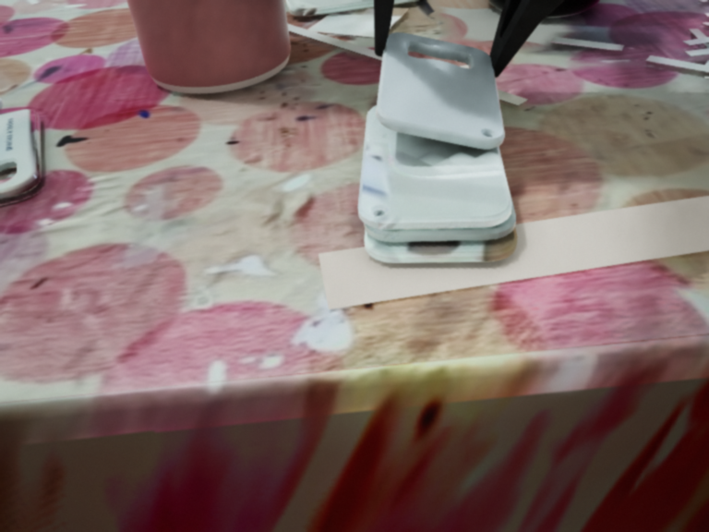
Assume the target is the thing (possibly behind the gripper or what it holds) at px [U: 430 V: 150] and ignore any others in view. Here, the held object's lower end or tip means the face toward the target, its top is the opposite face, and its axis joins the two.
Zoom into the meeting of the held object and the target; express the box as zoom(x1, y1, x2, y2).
zoom(310, 0, 590, 280)
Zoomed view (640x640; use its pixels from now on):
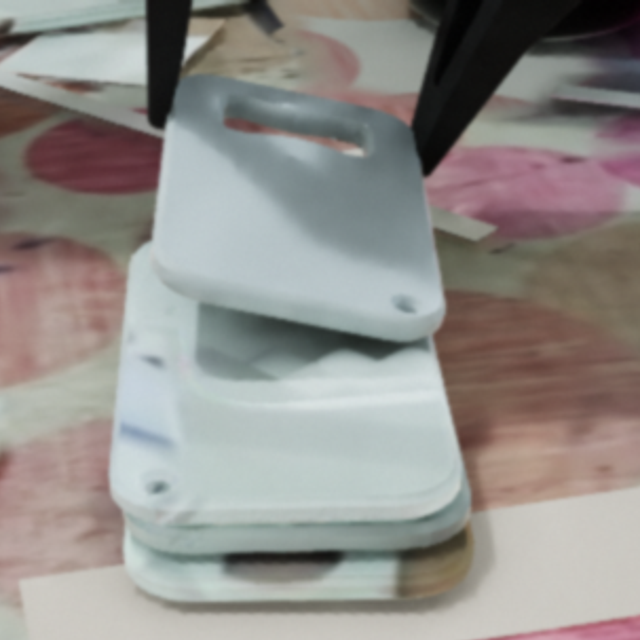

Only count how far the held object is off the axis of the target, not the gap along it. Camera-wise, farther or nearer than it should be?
Farther

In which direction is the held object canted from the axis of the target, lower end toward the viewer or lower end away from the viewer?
Away

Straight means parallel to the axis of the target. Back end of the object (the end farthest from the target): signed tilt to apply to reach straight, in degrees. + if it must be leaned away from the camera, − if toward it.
2°

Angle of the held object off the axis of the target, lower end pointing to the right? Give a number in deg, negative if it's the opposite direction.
-14

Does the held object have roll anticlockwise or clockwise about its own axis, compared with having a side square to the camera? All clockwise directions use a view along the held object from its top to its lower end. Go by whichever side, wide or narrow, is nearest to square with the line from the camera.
Anticlockwise

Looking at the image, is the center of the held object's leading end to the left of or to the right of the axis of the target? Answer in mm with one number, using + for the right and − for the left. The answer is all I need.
2.3

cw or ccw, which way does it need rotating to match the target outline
ccw

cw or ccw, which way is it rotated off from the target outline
cw

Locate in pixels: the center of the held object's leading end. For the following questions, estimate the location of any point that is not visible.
[291, 206]

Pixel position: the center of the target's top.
[275, 345]

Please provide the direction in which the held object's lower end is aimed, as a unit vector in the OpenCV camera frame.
[-0.18, 0.72, 0.67]

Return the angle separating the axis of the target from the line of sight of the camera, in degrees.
60°

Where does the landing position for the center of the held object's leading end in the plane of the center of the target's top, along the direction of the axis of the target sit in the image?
[291, 255]
